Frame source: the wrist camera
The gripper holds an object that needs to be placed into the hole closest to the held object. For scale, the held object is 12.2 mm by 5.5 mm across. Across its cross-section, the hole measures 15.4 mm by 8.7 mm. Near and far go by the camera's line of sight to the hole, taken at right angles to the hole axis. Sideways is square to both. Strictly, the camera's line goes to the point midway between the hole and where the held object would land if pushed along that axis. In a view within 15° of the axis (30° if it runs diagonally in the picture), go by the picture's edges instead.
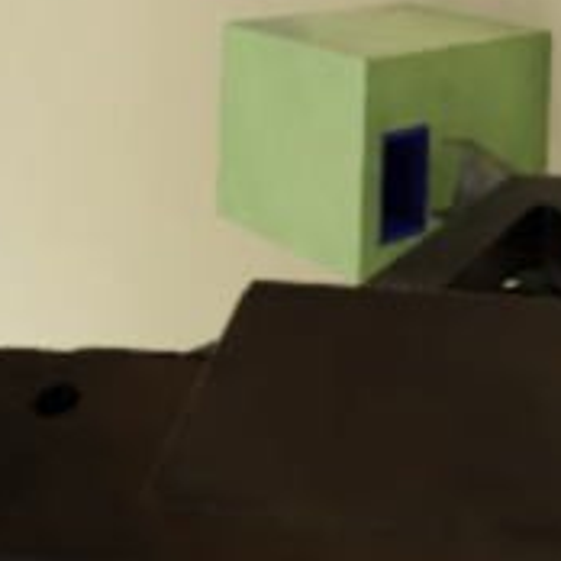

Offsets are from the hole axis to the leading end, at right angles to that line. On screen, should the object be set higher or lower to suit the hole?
lower
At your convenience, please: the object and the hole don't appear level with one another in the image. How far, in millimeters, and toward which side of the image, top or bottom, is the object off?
Toward the top, 3.5 mm
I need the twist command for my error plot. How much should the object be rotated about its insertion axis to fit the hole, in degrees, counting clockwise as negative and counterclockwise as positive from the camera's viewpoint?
8°
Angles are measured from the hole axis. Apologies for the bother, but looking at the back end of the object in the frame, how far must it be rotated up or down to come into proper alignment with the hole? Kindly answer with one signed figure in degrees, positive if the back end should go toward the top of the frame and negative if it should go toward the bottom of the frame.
+11°
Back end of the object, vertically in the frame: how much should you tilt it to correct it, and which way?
11°, up
